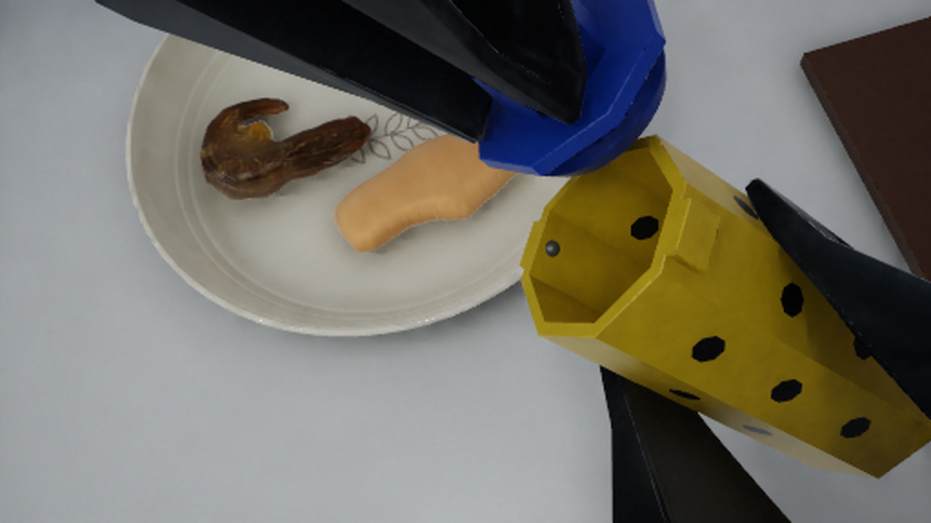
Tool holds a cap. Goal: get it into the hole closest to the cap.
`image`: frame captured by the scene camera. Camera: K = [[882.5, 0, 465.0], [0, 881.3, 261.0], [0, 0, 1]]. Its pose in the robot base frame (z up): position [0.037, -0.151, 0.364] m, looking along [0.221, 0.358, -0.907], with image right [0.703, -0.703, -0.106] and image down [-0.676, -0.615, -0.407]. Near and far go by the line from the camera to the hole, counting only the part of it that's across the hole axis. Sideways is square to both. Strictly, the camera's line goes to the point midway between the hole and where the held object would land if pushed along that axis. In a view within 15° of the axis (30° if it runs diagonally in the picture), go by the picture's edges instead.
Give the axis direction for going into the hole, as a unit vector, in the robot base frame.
[0.39, -0.63, -0.67]
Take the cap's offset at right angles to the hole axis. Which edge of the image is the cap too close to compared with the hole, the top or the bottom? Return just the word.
top
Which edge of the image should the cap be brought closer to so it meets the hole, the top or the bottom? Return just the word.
bottom
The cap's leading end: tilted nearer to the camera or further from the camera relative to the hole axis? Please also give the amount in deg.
further, 4 degrees
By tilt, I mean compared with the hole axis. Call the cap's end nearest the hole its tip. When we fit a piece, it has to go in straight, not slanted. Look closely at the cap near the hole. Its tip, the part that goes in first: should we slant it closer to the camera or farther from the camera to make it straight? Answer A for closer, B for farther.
A
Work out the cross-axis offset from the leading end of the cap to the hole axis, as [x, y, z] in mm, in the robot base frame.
[-23.9, -13.2, -1.4]
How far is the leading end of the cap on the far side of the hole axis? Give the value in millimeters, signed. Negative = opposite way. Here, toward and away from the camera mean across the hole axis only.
14.4
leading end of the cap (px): (599, 111)
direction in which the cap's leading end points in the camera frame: [0.69, 0.48, 0.55]
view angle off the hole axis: 56 degrees
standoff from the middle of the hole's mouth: 7.1 mm
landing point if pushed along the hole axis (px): (622, 126)
